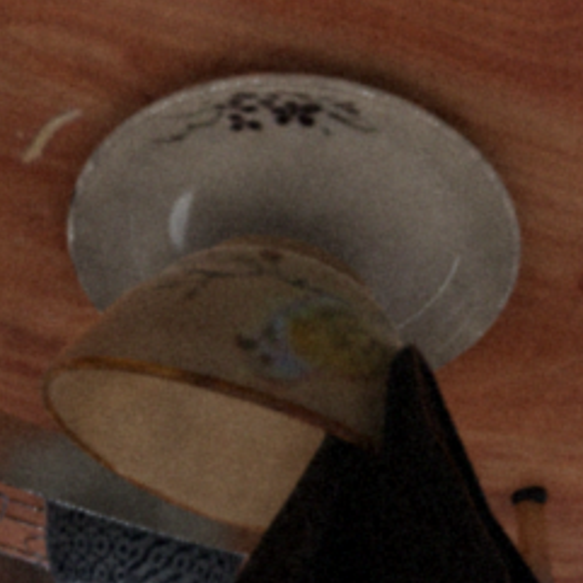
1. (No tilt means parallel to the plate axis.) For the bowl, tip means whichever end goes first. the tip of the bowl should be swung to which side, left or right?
left
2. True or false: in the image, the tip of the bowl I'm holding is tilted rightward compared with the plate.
True
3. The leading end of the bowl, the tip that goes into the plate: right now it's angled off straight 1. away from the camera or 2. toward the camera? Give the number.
2
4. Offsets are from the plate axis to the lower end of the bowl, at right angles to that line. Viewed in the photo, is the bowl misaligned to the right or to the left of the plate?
Left
